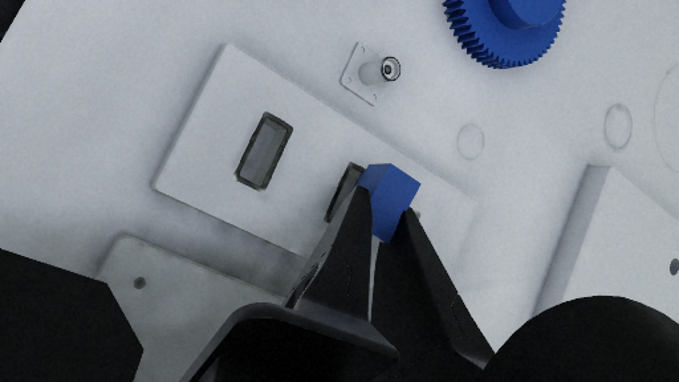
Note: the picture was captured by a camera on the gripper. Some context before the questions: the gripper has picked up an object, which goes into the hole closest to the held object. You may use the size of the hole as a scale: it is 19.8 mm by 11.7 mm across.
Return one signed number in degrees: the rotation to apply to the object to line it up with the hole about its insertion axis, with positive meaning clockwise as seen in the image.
-5
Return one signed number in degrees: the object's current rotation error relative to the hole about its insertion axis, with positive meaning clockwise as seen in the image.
5
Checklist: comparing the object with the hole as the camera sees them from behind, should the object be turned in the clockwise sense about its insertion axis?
No
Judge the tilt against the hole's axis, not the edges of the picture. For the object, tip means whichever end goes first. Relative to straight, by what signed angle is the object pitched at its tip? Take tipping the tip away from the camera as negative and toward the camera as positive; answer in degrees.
-11°
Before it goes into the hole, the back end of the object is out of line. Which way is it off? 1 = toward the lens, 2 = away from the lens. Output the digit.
1
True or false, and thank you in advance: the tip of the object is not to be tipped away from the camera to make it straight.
True
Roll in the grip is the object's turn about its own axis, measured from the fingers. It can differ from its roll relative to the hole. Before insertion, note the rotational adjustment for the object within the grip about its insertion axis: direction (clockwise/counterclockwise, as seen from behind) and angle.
Counterclockwise, 8°
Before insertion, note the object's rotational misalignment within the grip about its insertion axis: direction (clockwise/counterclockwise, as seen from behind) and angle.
Clockwise, 8°
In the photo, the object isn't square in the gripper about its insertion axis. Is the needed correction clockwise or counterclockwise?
Counterclockwise
